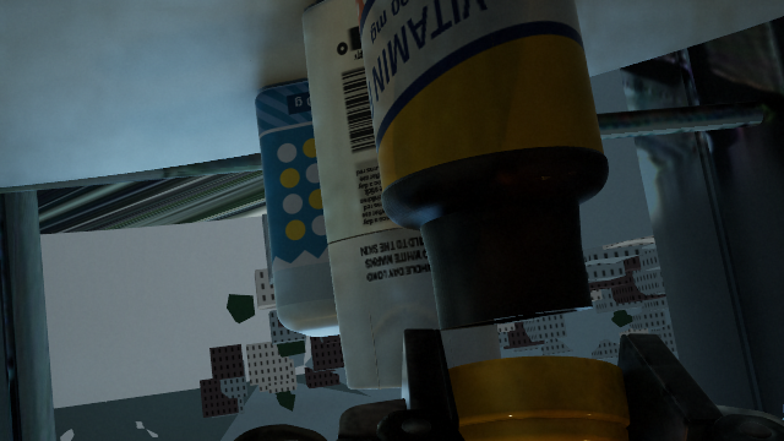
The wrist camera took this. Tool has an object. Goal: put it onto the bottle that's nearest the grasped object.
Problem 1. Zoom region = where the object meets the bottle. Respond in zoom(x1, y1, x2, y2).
zoom(360, 111, 690, 441)
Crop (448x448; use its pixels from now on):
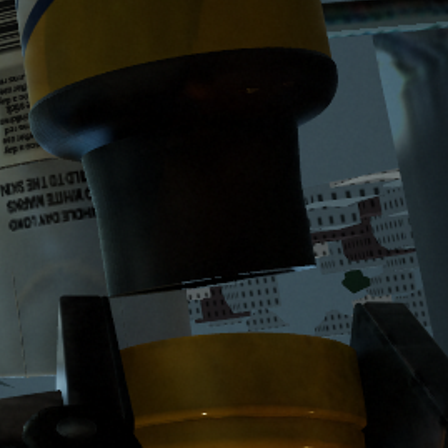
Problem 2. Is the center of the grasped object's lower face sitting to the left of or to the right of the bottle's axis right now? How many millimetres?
Left, 0.6 mm
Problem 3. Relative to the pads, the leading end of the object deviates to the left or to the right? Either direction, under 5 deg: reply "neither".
neither
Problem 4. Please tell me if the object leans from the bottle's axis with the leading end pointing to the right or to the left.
Right
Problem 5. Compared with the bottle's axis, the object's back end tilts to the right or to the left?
Left
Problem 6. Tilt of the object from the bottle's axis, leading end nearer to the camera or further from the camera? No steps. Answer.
Further
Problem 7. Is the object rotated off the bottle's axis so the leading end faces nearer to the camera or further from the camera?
Further
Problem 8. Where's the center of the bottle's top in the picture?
[211, 282]
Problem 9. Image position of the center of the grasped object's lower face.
[221, 367]
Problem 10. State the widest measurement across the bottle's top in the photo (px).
211 px
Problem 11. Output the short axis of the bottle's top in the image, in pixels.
8 px
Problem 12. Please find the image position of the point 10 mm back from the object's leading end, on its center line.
[227, 434]
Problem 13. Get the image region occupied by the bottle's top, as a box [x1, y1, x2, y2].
[107, 267, 317, 297]
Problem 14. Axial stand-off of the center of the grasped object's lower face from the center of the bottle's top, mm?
12.6 mm
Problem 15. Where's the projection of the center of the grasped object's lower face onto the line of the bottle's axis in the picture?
[224, 366]
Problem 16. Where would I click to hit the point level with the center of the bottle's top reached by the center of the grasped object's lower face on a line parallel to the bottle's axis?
[207, 283]
